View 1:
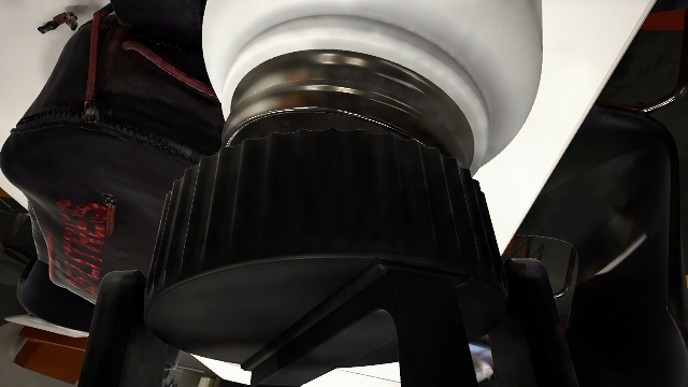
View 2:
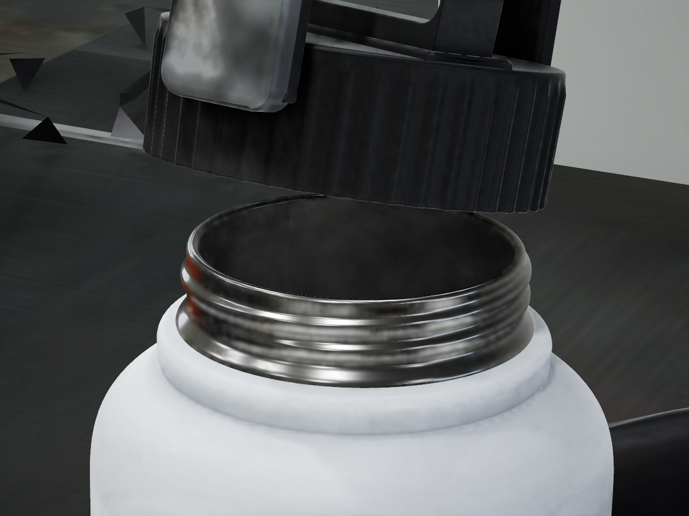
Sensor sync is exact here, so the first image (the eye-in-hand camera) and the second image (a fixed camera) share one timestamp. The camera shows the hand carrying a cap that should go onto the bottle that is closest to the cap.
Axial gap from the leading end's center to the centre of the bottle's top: 10.9 mm
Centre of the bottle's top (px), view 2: [356, 242]
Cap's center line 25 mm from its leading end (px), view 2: [366, 30]

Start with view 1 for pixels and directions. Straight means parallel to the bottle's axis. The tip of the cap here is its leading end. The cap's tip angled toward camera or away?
away

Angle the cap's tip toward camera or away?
toward

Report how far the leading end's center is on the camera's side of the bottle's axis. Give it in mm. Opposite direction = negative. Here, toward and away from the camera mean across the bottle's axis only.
2.7

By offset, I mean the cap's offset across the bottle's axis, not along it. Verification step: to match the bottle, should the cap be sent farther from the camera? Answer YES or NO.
YES
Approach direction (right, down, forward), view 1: [0.20, -0.84, 0.51]
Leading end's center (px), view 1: [327, 225]
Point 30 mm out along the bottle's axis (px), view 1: [307, 312]
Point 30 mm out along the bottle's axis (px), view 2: [360, 71]
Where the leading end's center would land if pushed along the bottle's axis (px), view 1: [337, 184]
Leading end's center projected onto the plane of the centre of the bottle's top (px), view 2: [342, 239]
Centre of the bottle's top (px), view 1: [337, 190]

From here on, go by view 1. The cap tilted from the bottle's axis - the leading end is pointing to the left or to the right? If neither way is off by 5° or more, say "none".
Left

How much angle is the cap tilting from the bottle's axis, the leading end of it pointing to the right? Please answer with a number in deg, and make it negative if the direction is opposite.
-13.6
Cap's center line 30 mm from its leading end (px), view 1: [330, 366]
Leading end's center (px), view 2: [344, 177]
